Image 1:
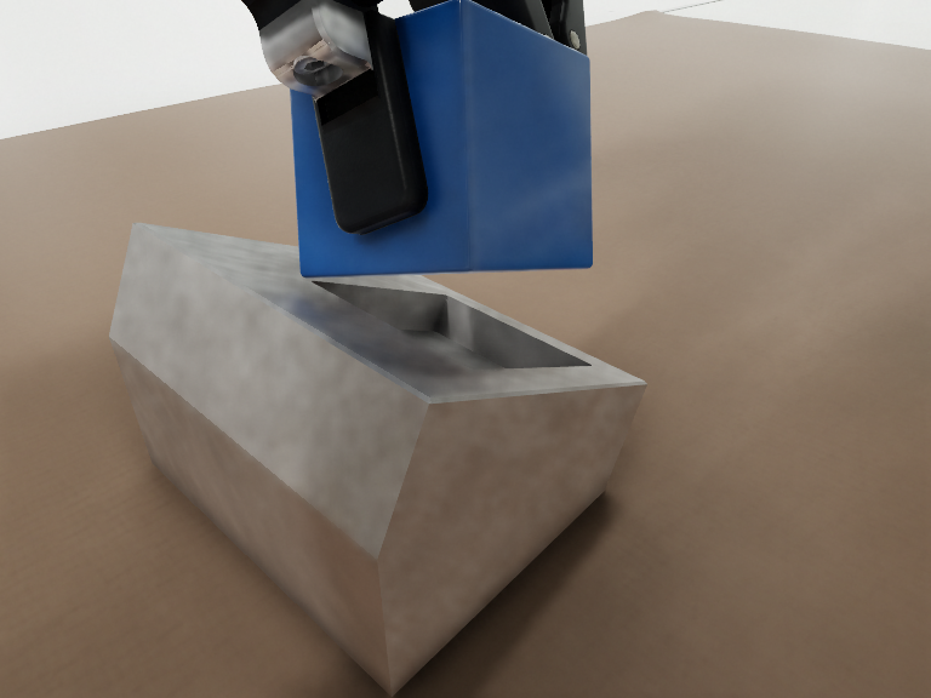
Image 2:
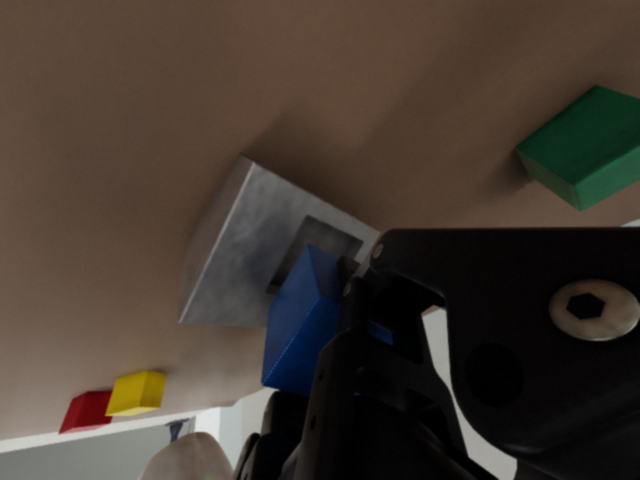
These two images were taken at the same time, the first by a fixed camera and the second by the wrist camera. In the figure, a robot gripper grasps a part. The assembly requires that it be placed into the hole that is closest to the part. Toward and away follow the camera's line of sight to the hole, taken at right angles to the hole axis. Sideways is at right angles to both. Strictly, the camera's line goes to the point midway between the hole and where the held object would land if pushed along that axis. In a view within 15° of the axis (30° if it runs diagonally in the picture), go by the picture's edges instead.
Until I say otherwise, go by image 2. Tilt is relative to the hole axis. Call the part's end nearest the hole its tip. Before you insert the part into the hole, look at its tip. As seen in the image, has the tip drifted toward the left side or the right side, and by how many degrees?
The right side, 14 degrees
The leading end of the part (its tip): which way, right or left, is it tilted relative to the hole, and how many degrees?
Right, 14°
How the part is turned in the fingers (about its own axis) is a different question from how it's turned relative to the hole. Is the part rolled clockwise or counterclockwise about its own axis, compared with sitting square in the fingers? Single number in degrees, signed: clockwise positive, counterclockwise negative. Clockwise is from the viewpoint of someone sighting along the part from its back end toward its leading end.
1
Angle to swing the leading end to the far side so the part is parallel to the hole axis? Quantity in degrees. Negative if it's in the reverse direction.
-17
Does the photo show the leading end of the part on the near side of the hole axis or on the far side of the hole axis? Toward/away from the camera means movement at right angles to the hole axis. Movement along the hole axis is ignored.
Far side
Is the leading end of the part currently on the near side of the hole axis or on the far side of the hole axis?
Far side
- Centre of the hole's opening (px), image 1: [456, 324]
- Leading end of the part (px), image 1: [450, 273]
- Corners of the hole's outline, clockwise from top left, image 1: [308, 280], [446, 294], [594, 365], [472, 369]
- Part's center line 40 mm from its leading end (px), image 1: [444, 95]
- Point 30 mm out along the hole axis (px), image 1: [495, 208]
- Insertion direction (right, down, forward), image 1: [-0.31, 0.92, 0.23]
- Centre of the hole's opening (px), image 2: [318, 265]
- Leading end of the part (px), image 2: [322, 291]
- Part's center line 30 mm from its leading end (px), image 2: [331, 327]
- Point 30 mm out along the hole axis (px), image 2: [345, 292]
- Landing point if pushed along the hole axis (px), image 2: [312, 280]
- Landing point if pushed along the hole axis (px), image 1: [433, 326]
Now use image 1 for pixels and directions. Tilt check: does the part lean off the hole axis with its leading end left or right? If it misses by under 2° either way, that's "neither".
Right
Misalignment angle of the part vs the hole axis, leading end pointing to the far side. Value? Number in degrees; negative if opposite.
-8
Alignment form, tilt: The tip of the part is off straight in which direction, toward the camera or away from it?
The tip is off straight by 8° toward the camera.
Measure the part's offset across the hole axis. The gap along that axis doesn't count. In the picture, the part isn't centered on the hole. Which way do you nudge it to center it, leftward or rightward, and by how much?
Rightward, 5.2 mm
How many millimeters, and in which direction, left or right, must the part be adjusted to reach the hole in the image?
5.2 mm, right
